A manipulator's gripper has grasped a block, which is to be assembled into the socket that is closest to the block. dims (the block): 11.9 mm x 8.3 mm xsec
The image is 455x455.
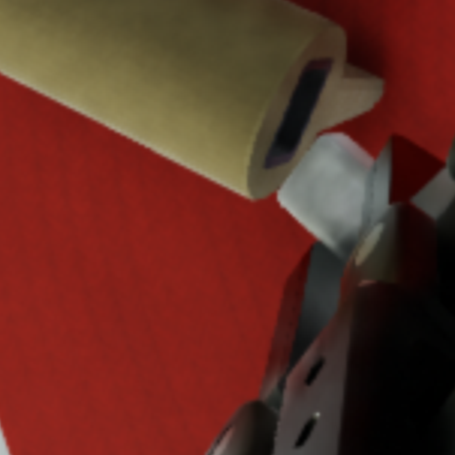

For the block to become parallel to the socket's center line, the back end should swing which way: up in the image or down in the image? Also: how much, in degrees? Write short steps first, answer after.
Leading end at [307, 162]
10 mm back along its center line: [358, 208]
If it were straight, that would be at [368, 193]
The difference has a component of 18.3 px down in the image
At about 7.39 px/mm, that's 18.3 / 7.39 = 2.5 mm
Its back end leans asin(2.5 / 10) = 14° that way, so its leading end points up in the image
Final answer: 14° up
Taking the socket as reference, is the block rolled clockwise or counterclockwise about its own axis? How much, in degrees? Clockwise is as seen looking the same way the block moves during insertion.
2° clockwise
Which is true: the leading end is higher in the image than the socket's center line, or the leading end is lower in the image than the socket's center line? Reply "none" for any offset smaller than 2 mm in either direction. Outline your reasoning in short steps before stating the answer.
Leading end at [307, 162], socket at [299, 112]
Gap along the axis ≈ 4.6 mm
Pushed straight in, it lands at [279, 149]
Its miss has a component of 41.7 px down in the image
Scale that way ≈ 7.17 px/mm
Offset = 41.7 / 7.17 = 5.8 mm
Final answer: lower
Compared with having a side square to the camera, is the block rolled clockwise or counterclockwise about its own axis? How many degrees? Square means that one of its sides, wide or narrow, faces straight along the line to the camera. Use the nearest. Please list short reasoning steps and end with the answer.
Across its leading end, its midline runs from [282, 196] to [331, 129]
Square to the camera, that would run from [278, 195] to [335, 130]
So it's rolled about 17° counterclockwise
Final answer: 17° counterclockwise
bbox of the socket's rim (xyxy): [267, 67, 329, 159]
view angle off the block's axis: 73°
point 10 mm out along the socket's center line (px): [359, 141]
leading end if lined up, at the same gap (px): [326, 125]
